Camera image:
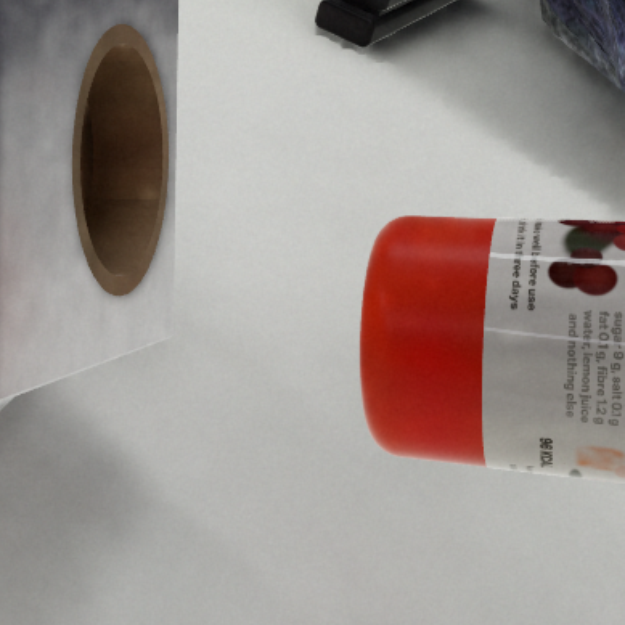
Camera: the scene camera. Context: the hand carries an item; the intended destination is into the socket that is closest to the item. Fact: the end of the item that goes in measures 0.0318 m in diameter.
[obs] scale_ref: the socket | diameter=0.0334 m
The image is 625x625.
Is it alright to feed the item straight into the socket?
Not yet. Move the item 23 mm up in the image and 5 mm toward the camera. Then slide it straight in.

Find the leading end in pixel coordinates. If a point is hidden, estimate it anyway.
(376, 333)

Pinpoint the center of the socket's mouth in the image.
(125, 160)

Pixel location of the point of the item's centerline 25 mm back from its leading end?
(582, 348)

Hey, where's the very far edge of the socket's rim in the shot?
(162, 168)

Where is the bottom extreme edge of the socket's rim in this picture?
(120, 276)

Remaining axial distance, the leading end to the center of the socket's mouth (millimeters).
35 mm

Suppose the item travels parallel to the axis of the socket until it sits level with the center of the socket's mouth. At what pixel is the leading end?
(130, 315)

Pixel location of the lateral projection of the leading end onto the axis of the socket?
(375, 163)

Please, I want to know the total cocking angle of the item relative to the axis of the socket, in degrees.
0 deg

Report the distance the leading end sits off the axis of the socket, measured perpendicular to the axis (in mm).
23 mm
